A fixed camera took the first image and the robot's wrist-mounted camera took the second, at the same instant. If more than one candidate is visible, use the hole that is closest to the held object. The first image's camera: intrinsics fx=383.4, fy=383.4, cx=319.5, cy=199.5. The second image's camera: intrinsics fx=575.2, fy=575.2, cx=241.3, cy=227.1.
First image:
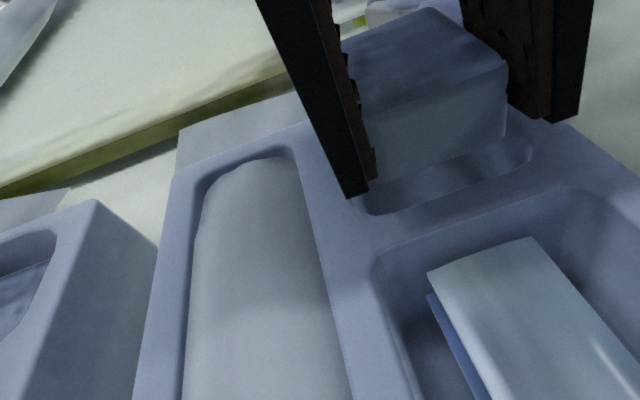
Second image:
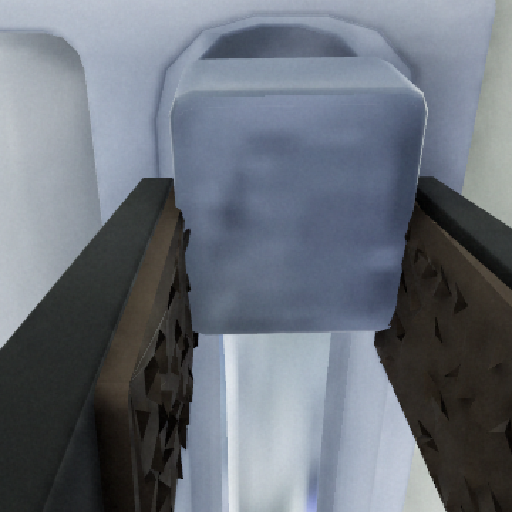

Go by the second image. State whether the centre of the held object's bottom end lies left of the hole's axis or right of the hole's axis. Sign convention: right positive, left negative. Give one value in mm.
0

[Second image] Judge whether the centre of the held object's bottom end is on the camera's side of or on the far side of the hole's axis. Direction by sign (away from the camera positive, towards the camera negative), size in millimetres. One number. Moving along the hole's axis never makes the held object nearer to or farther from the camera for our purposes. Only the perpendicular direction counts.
-2

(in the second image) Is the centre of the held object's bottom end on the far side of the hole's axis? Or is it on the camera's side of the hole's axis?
Camera's side

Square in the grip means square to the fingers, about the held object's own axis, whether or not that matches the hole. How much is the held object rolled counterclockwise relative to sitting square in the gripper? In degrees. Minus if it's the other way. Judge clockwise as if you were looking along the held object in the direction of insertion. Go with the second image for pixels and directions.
1

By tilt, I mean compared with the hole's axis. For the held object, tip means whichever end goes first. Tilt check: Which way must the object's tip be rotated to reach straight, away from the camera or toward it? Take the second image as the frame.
The tip must be rotated 3° away from the camera.

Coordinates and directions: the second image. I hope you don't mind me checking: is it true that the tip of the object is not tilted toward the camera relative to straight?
No

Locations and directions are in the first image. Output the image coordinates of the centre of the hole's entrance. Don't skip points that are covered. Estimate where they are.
[418, 139]

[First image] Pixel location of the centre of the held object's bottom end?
[410, 124]

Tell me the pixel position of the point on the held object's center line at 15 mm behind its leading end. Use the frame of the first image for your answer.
[401, 63]

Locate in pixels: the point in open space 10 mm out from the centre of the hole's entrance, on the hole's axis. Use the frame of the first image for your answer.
[411, 101]

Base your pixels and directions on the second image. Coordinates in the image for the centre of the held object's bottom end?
[283, 170]

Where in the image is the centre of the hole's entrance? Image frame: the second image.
[285, 171]

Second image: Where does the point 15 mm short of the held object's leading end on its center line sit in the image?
[293, 219]

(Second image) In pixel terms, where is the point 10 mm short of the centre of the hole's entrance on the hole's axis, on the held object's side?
[291, 198]

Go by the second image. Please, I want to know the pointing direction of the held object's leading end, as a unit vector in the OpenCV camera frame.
[-0.02, -0.48, 0.88]

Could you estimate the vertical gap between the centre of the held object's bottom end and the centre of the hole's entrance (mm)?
3 mm

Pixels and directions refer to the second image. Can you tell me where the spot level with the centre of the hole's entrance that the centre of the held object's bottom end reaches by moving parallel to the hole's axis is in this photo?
[281, 162]

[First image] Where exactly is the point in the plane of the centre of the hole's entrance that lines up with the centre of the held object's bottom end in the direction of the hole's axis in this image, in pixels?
[413, 137]
